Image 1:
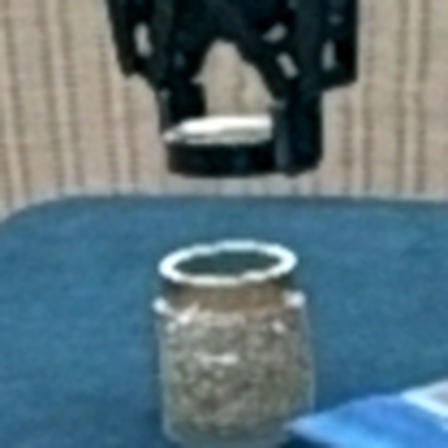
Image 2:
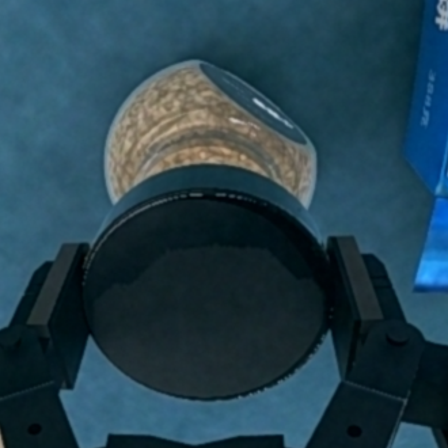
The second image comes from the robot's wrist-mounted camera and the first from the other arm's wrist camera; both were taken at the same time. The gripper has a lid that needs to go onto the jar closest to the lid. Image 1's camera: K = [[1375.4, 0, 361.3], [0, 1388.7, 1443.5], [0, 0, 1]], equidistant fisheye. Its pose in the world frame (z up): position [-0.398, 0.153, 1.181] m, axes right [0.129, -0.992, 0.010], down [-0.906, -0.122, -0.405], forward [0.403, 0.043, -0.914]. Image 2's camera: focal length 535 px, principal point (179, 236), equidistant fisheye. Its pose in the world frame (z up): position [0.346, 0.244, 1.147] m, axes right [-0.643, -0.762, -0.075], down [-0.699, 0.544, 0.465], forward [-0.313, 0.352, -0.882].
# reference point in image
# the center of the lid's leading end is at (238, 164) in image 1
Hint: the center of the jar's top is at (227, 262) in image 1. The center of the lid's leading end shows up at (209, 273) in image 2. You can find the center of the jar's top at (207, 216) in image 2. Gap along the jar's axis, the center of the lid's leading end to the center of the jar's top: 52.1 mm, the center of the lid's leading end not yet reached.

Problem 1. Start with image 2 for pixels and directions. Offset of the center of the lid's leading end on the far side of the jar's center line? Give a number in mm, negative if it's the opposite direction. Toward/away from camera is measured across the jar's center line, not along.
-7.1
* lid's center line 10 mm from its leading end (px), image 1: (237, 145)
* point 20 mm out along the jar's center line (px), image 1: (225, 226)
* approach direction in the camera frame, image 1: [-0.01, 0.41, 0.91]
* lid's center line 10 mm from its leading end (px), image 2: (207, 292)
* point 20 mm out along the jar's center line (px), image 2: (205, 241)
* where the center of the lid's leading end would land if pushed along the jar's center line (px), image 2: (212, 199)
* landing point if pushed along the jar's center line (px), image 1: (241, 260)
